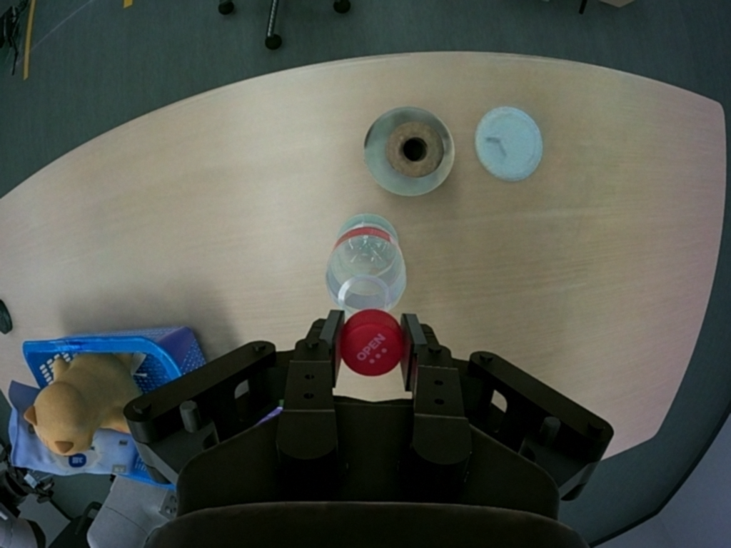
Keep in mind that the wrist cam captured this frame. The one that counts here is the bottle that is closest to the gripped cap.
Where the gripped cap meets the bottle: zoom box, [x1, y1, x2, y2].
[300, 240, 450, 390]
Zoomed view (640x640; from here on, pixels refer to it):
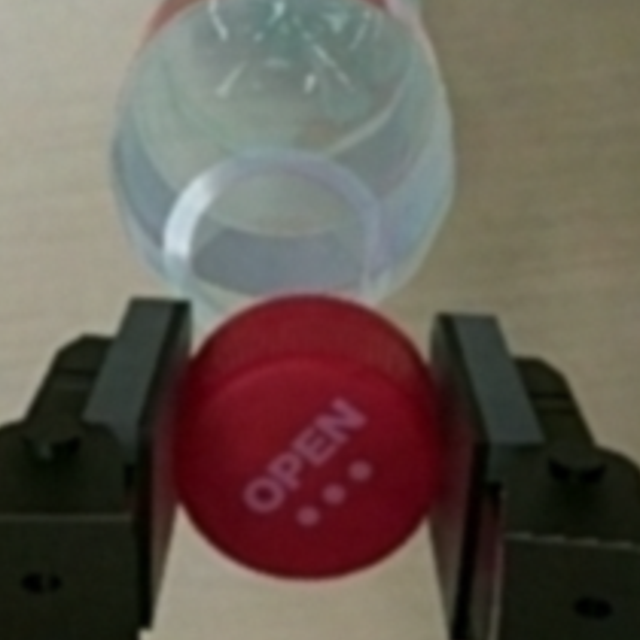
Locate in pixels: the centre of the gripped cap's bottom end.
[307, 410]
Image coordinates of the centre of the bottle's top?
[277, 256]
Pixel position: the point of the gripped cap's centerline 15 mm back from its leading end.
[306, 477]
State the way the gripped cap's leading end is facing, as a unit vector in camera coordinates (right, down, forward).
[0.03, -0.29, 0.96]
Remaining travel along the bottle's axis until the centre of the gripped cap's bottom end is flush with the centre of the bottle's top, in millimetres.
40.5 mm
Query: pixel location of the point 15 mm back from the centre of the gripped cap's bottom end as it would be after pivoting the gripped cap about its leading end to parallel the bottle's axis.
[308, 484]
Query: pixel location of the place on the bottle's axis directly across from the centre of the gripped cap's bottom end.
[271, 406]
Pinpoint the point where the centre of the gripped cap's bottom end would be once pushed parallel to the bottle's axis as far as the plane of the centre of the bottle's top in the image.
[307, 260]
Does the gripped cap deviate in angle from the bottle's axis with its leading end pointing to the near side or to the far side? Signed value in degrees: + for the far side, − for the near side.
3
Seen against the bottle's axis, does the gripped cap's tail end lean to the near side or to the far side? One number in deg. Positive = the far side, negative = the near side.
-3
